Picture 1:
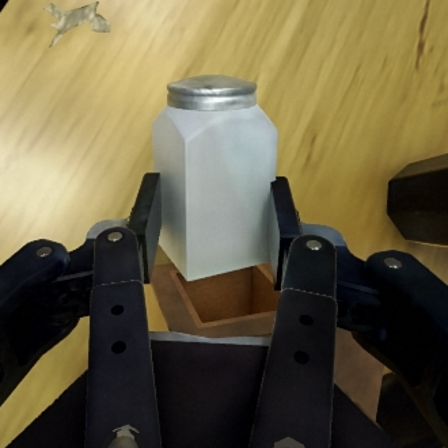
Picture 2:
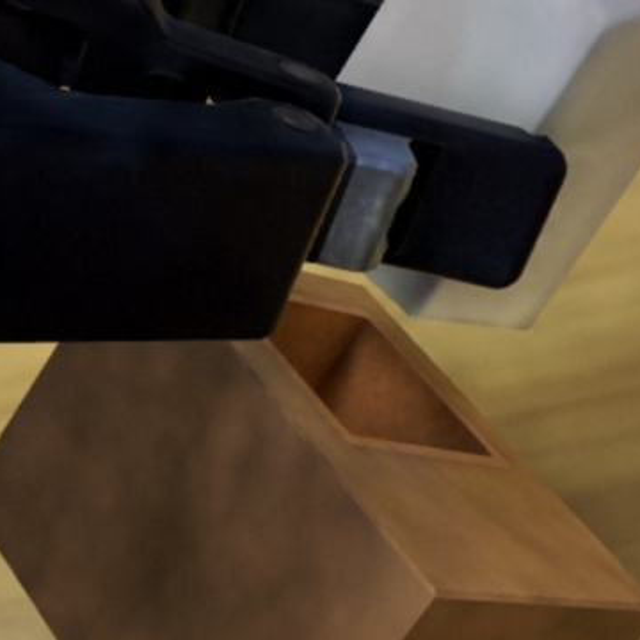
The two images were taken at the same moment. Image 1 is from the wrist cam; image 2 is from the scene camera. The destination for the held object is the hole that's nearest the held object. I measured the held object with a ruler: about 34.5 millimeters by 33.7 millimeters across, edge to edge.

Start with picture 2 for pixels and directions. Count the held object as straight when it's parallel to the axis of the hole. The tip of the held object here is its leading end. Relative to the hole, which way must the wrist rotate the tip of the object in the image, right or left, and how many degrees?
Left, 2 degrees

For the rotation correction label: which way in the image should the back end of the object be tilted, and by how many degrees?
Right, 2°

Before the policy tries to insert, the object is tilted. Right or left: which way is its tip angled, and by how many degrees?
Right, 2 degrees

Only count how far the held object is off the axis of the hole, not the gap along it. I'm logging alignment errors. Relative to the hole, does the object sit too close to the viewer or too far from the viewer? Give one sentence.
It sits too far from the viewer.

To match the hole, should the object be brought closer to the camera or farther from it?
Closer

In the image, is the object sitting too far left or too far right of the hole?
Left

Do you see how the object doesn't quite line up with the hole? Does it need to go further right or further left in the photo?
It needs to go further right.
